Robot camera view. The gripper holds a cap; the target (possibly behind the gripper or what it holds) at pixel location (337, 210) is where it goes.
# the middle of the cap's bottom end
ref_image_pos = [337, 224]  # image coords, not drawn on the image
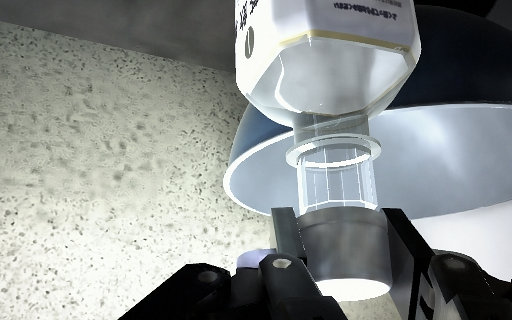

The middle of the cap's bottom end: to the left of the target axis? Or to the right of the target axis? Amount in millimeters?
0.4 mm left
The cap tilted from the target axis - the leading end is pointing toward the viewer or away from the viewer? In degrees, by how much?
9° away
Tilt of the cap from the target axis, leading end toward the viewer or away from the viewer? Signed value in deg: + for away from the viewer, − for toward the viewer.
9
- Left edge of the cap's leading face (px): [289, 228]
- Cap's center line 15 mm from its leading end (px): [341, 269]
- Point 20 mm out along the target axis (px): [342, 270]
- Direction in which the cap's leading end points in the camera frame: [0.00, -0.87, 0.49]
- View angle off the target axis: 76°
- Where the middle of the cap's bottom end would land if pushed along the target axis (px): [336, 208]
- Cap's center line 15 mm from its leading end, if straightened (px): [341, 271]
